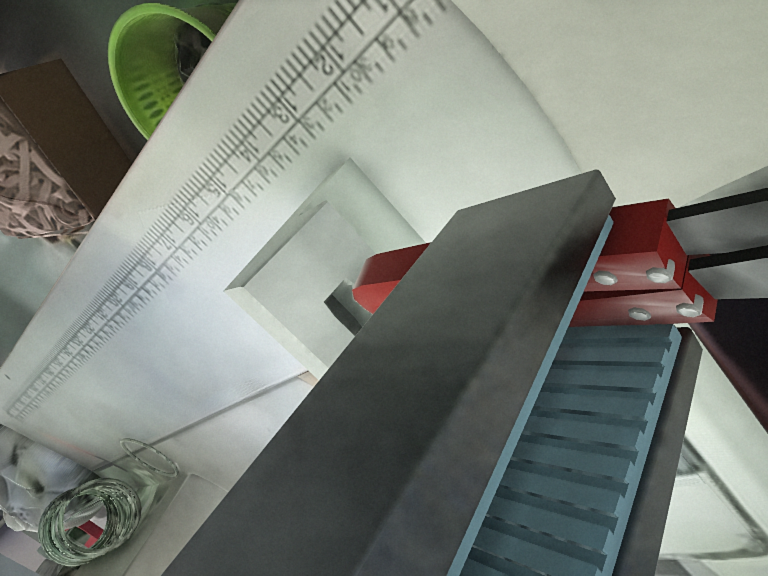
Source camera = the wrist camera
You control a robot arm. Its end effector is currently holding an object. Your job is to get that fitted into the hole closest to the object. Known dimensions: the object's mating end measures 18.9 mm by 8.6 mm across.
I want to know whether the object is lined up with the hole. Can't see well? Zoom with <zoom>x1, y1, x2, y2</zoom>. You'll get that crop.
<zoom>230, 110, 670, 550</zoom>
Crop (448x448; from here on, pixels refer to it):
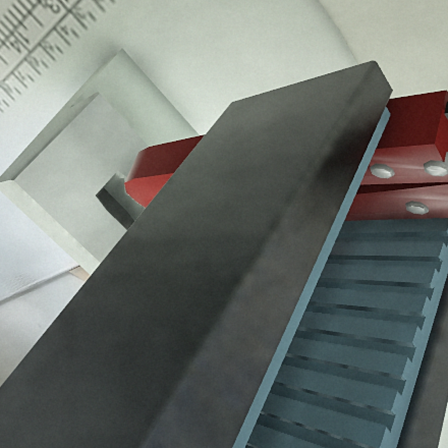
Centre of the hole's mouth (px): (134, 210)
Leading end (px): (146, 189)
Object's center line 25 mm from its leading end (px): (226, 181)
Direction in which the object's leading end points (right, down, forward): [-0.60, 0.07, 0.80]
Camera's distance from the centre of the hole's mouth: 12.8 cm
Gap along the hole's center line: 11.8 mm
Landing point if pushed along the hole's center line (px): (126, 191)

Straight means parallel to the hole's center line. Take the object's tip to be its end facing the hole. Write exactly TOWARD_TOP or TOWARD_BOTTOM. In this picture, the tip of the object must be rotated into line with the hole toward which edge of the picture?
TOWARD_TOP

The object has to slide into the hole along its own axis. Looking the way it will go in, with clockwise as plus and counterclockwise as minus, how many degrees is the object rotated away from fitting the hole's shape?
-14°

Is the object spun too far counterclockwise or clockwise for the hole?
Counterclockwise

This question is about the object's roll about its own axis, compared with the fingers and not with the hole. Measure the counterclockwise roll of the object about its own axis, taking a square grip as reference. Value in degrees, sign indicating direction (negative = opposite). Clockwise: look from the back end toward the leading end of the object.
12

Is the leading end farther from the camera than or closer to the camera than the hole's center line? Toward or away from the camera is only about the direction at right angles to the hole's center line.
Closer

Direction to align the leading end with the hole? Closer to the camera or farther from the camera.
Farther

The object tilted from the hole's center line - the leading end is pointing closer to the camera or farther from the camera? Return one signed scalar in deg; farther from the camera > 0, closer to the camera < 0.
-11

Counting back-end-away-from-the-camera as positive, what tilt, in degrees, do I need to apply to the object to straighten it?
-11 degrees
